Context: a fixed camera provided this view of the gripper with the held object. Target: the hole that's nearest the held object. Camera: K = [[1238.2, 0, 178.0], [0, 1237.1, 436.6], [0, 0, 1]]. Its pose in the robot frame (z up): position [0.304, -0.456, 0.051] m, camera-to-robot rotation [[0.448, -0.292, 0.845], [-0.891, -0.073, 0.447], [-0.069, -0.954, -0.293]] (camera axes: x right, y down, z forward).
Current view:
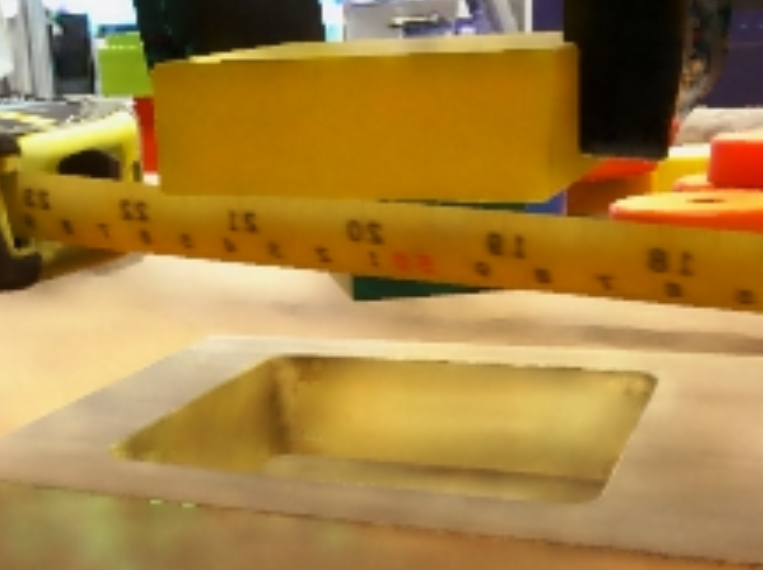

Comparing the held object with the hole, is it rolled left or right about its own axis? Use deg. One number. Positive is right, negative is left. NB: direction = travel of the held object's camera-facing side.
-1
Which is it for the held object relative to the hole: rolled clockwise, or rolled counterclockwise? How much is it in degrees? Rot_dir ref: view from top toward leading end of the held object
clockwise, 1°
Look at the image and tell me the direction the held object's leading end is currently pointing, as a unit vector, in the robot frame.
[0.04, 0.03, -1.00]
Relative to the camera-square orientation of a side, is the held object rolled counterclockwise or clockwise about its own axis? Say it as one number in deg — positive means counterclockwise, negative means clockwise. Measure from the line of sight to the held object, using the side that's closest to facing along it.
-19
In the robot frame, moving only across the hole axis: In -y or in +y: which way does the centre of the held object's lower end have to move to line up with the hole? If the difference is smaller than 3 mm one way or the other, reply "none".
none
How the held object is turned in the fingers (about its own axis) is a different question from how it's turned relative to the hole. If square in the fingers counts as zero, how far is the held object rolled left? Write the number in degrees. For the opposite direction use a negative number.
-7
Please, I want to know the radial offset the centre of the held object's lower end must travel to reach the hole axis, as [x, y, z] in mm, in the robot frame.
[-2.3, -0.5, 0.0]
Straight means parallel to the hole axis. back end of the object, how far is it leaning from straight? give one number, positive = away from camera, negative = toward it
-3°
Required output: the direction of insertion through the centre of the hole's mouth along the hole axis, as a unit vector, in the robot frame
[0.00, 0.00, -1.00]
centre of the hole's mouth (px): (398, 414)
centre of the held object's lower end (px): (396, 174)
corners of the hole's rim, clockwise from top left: (96, 463), (274, 353), (662, 371), (595, 511)
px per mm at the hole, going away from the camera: 3.2
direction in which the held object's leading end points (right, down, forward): [0.06, 0.94, 0.34]
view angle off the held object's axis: 82°
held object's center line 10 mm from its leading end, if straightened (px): (394, 52)
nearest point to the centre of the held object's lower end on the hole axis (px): (394, 177)
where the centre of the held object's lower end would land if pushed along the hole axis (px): (400, 407)
